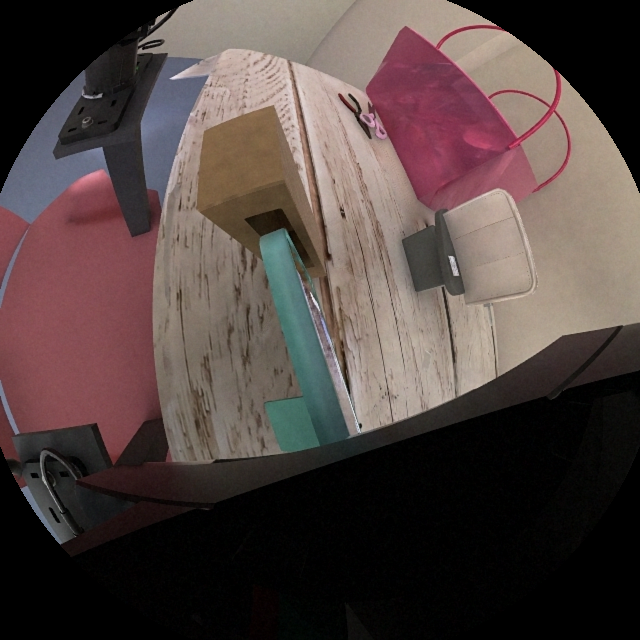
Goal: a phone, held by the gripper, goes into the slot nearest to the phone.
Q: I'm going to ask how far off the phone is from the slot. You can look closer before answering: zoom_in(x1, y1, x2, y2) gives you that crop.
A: zoom_in(30, 100, 420, 490)
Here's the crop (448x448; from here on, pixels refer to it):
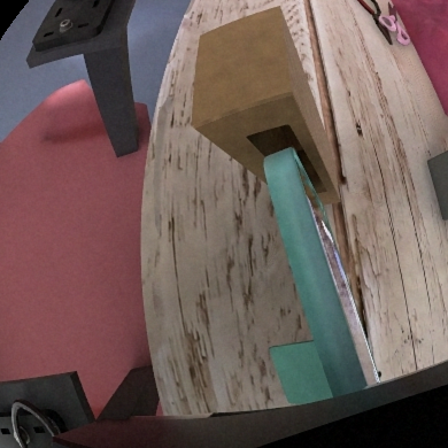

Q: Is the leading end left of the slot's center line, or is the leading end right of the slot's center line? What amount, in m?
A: Left, 0.0003 m

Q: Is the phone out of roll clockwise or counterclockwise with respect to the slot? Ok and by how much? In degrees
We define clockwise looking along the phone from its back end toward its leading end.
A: Clockwise, 2°

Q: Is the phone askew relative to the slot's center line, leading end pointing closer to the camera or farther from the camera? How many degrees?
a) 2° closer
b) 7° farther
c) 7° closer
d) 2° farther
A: b

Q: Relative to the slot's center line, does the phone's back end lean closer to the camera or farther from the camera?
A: Closer
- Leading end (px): [299, 182]
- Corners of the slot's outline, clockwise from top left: [244, 136], [288, 123], [327, 191], [303, 196]
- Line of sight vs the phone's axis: 65°
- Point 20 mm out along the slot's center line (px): [304, 213]
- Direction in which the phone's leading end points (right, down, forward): [-0.30, -0.94, 0.16]
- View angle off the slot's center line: 68°
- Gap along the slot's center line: 0.0056 m
